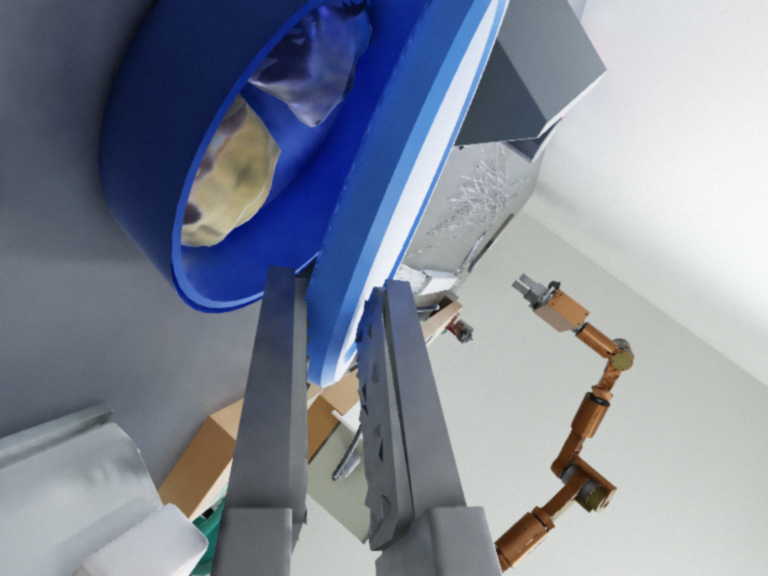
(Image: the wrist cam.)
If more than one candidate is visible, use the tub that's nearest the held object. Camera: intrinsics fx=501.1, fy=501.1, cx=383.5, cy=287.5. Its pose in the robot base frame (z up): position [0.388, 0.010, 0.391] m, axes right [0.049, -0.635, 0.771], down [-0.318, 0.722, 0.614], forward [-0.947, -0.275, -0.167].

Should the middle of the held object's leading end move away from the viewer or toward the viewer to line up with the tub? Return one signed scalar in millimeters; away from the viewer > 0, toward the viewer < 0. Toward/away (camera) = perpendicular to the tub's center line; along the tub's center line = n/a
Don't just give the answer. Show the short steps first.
Leading end at (389, 176), tub at (327, 162)
Gap along the axis ≈ 15.3 mm
Pushed straight on, it lands at (340, 139)
Its miss has a component of 2.9 px toward the viewer
Scale that way ≈ 1.7 px/mm
Offset = 2.9 / 1.7 = 1.7 mm
Answer: 1.7
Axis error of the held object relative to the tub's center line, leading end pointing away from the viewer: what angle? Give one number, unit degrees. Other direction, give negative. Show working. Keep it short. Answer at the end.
Leading end at (389, 176)
10 mm back along its center line: (429, 194)
If it were straight, that would be at (423, 201)
The difference has a component of 1.4 px away from the viewer
At about 0.92 px/mm, that's 1.4 / 0.92 = 1.5 mm
Its back end leans asin(1.5 / 10) = 9° that way, so its leading end points toward the viewer
Answer: -9
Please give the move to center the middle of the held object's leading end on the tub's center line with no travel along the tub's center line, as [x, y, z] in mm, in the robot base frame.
[-4.1, 4.8, 0.0]
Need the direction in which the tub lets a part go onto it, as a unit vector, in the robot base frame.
[0.00, 0.00, -1.00]
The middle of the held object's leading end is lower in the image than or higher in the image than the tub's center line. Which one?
higher
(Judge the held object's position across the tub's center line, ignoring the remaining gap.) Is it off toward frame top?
Yes
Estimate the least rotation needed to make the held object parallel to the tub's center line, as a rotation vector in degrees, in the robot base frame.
[-15, 3, 0]
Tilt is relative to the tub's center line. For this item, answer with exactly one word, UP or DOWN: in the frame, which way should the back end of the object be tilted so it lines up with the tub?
DOWN
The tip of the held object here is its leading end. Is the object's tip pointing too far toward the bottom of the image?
Yes
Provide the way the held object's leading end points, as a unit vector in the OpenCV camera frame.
[-0.91, -0.41, 0.04]
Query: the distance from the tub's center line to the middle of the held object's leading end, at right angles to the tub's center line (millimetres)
6.3 mm
